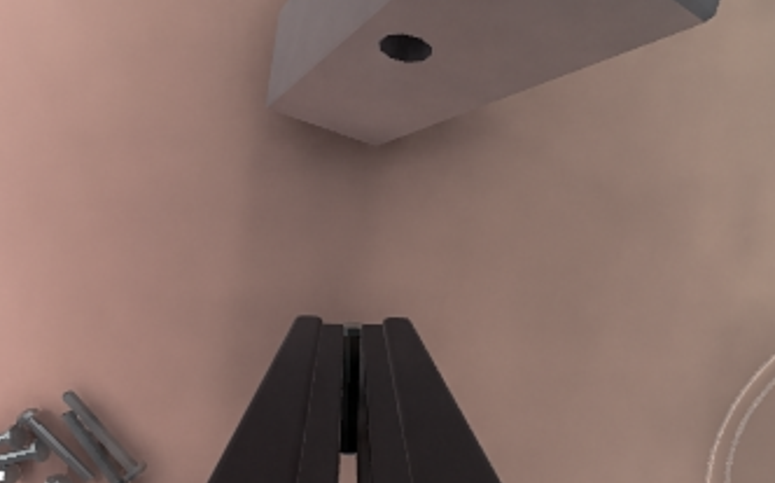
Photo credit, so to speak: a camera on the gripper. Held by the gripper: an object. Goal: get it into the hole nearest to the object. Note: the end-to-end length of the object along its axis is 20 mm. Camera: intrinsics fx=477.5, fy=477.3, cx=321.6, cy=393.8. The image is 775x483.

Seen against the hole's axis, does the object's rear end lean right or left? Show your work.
Leading end at [352, 320]
20 mm back along its center line: [348, 452]
If it were straight, that would be at [328, 444]
The difference has a component of 21.1 px right
At about 6.4 px/mm, that's 21.1 / 6.4 = 3.3 mm
Its rear end leans asin(3.3 / 20) = 9° that way, so its leading end points left
Final answer: Right
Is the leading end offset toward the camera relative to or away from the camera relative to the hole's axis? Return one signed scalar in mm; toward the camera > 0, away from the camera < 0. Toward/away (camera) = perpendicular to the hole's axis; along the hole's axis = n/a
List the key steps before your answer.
Leading end at [352, 320], hole at [405, 48]
Gap along the axis ≈ 35.0 mm
Pushed straight in, it lands at [402, 64]
Its miss has a component of 15.4 px away from the camera
Scale that way ≈ 3.76 px/mm
Offset = 15.4 / 3.76 = 4.1 mm
Final answer: -4.1
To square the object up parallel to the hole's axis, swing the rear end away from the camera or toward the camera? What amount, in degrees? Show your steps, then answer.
If it were straight, the object would be seen about 93° from end-on
It's seen about 83° from end-on
Its rear end leans 93 - 83 = 10° toward the camera, so its leading end points away from the camera
Final answer: Away, 10°
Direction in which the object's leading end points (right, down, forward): [0.03, -1.00, -0.04]
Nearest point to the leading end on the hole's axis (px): [351, 322]
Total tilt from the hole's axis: 14°
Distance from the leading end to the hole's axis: 4.1 mm
